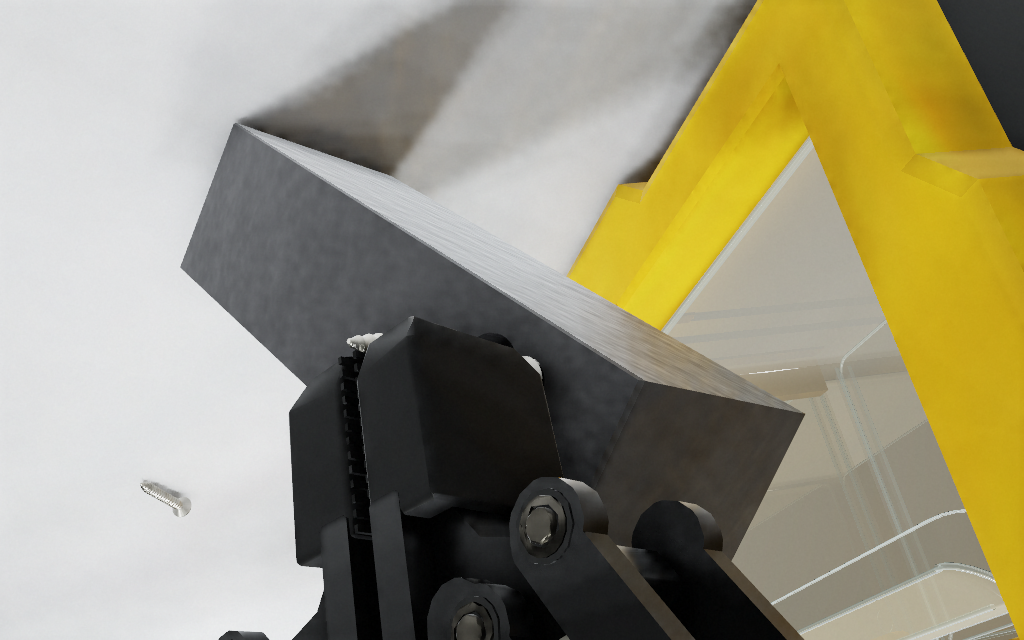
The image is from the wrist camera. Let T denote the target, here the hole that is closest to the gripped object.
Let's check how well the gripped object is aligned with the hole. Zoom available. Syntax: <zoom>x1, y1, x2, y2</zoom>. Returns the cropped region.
<zoom>250, 190, 660, 600</zoom>
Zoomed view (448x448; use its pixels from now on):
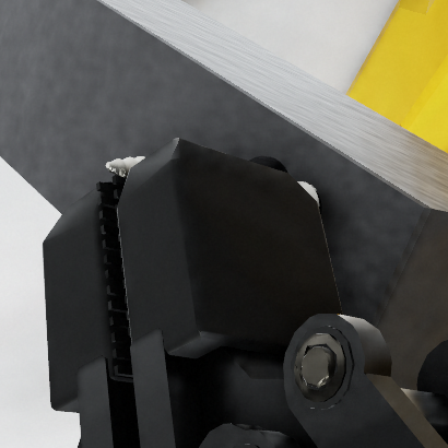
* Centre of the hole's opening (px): [258, 202]
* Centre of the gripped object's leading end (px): [298, 213]
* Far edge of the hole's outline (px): [226, 197]
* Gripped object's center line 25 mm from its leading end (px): [110, 166]
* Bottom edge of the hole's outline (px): [250, 249]
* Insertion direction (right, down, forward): [0.69, 0.16, 0.71]
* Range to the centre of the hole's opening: 12.2 cm
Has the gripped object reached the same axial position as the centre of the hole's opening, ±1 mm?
Yes
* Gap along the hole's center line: 0.3 mm
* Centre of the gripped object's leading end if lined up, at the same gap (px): [256, 202]
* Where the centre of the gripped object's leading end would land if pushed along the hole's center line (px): [300, 213]
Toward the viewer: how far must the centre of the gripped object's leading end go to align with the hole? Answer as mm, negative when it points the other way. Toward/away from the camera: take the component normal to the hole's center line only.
-6.4
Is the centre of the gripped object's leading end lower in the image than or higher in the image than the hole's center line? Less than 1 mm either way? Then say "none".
none
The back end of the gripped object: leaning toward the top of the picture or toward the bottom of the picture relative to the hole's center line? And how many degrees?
Up, 3°
